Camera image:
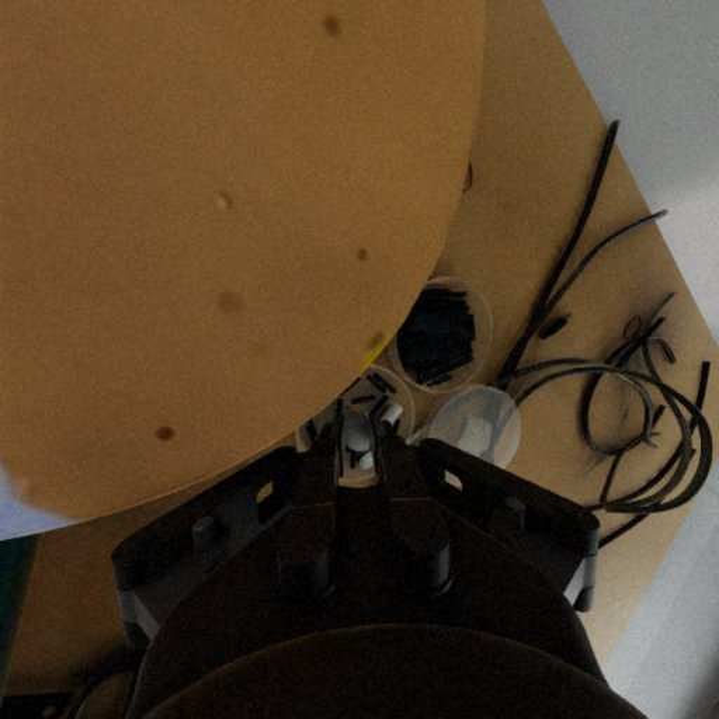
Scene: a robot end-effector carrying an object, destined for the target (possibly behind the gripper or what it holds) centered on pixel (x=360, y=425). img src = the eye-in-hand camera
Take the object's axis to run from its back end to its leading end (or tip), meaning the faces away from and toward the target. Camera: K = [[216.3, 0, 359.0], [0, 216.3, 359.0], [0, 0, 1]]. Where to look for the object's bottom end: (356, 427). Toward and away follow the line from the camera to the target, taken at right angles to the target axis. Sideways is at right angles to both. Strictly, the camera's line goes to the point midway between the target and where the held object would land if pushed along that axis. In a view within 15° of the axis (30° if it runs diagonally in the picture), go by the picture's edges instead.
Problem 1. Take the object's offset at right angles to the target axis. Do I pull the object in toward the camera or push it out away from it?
Push it out away from the camera, 3 mm.
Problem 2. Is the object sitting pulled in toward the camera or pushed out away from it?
Pulled in toward the camera, 3 mm.
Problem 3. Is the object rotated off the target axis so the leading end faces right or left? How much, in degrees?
right, 17.2°
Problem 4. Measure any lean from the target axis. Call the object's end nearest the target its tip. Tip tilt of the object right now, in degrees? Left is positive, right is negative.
-17.2°
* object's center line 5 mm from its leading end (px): (356, 431)
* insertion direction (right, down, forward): [-0.31, -0.16, 0.94]
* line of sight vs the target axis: 32.0°
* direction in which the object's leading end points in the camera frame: [-0.04, -0.30, 0.95]
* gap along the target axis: 3 mm
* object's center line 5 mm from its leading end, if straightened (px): (358, 430)
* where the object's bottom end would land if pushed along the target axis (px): (355, 424)
